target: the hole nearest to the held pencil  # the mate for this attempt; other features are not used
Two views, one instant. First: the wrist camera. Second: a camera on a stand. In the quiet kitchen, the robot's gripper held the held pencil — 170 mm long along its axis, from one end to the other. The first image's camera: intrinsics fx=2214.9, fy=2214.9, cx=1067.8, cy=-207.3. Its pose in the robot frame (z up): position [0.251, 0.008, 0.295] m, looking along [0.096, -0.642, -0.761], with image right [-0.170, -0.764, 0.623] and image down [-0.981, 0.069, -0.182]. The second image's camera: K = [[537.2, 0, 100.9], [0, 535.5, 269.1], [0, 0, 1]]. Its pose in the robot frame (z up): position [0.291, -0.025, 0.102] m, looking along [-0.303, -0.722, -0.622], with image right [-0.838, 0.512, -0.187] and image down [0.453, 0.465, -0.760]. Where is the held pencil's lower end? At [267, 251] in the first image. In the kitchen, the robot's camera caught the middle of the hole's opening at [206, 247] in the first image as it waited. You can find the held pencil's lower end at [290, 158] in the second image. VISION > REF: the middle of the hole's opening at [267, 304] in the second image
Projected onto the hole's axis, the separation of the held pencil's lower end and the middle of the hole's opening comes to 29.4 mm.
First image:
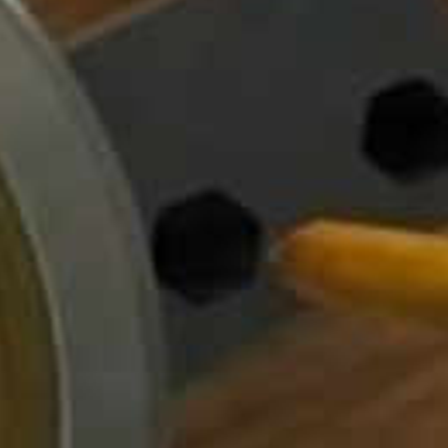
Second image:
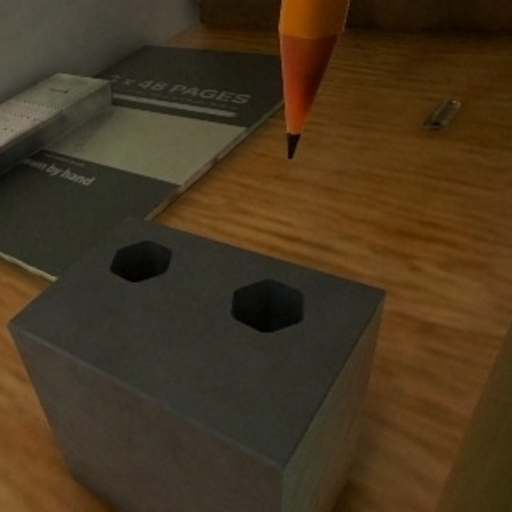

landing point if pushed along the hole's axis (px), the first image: [176, 258]
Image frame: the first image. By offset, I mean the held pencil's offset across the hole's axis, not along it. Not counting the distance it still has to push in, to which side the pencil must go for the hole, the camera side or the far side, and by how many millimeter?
To the far side, 3.3 mm.
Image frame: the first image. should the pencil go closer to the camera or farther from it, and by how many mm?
farther from the camera, 3.3 mm
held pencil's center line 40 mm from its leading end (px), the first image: [393, 273]
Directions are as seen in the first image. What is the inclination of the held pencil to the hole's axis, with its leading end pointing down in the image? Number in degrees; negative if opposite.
-4
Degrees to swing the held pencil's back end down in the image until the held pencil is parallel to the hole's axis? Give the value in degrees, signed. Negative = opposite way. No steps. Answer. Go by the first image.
-4
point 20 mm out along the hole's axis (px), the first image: [268, 243]
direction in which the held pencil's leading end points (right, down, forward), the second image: [0.10, 0.75, 0.66]
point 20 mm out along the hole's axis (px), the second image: [268, 208]
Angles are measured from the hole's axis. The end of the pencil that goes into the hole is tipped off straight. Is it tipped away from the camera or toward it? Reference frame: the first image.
away
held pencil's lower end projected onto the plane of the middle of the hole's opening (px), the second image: [284, 313]
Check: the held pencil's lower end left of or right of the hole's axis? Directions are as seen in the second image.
right
